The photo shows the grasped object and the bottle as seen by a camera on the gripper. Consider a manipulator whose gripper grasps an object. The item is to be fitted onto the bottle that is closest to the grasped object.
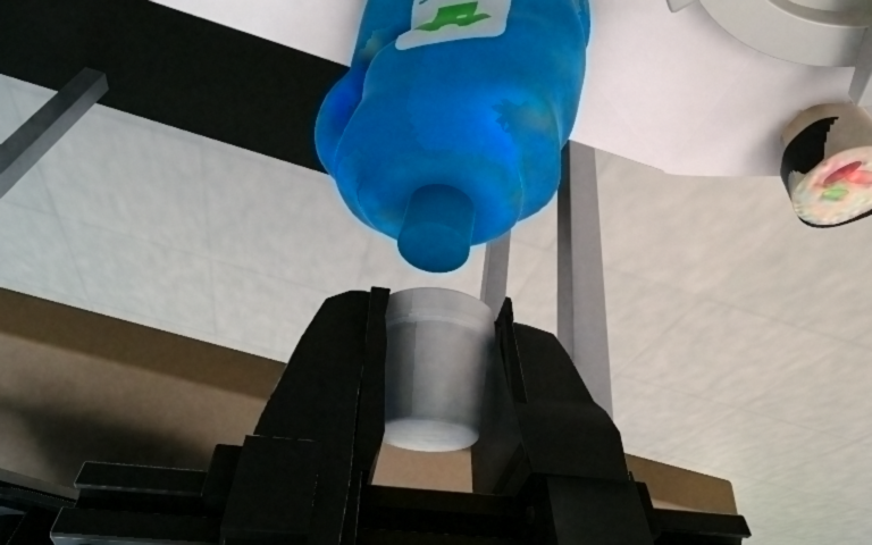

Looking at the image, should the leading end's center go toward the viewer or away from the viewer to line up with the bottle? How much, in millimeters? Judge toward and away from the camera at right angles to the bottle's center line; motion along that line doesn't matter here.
Toward, 5.5 mm
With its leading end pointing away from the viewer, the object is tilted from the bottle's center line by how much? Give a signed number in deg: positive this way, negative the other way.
-6
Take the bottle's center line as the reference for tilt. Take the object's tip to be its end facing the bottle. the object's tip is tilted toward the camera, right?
yes
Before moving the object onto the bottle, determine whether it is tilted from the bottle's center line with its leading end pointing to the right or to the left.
Left
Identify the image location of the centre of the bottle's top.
(432, 250)
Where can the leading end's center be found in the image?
(433, 318)
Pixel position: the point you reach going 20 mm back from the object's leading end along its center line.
(427, 415)
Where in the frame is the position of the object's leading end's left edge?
(372, 312)
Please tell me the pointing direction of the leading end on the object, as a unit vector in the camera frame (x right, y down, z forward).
[0.05, -0.83, 0.56]
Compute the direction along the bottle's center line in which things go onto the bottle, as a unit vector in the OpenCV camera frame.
[0.14, -0.75, 0.65]
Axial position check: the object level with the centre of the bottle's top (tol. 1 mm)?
No
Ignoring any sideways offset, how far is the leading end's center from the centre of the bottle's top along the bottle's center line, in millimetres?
13.4 mm
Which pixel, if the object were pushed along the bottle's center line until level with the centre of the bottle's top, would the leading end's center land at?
(442, 269)
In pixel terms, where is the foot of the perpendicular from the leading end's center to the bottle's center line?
(422, 300)
